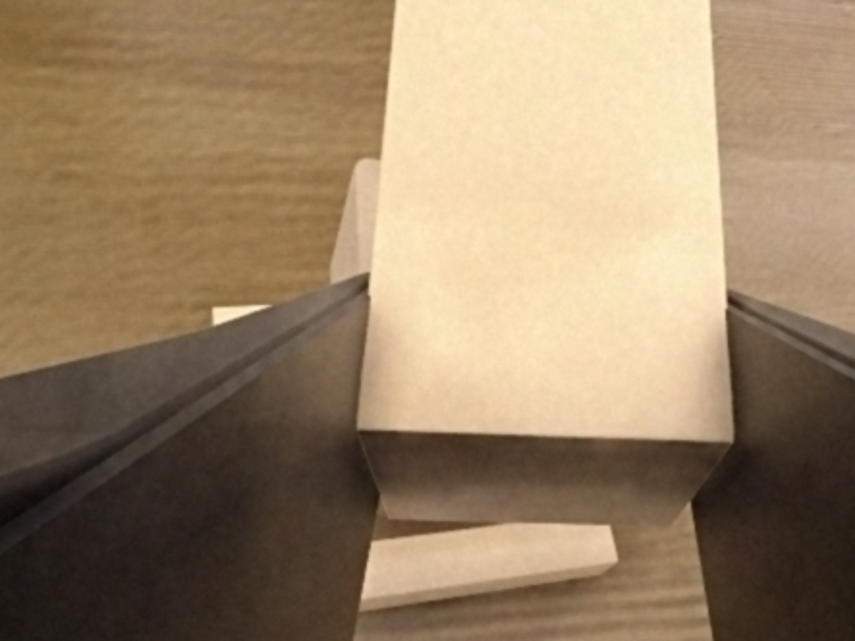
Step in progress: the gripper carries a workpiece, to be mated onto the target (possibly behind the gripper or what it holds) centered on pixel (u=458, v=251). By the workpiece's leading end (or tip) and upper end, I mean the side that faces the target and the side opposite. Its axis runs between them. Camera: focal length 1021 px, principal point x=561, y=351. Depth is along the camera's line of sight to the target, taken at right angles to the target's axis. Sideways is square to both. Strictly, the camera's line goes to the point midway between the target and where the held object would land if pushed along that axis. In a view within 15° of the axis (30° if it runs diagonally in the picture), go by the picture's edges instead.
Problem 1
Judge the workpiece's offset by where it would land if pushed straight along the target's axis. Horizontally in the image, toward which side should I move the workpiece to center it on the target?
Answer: The left.

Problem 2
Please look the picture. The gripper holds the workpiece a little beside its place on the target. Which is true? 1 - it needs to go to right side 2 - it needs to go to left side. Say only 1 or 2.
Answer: 2

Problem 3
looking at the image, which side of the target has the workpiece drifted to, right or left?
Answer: right

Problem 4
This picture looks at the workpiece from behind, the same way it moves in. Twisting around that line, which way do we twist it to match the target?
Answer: Counterclockwise.

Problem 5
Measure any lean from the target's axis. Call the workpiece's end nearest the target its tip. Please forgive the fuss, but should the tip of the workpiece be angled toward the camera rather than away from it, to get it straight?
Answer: Yes

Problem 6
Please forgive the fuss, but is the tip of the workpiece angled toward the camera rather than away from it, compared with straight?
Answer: No

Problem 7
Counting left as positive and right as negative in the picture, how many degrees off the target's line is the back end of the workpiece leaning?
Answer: 12°

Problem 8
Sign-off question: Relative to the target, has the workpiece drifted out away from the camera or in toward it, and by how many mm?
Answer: In toward the camera, 13.4 mm

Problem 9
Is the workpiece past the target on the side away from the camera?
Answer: No

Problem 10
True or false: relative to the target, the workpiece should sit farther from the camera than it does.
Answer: True
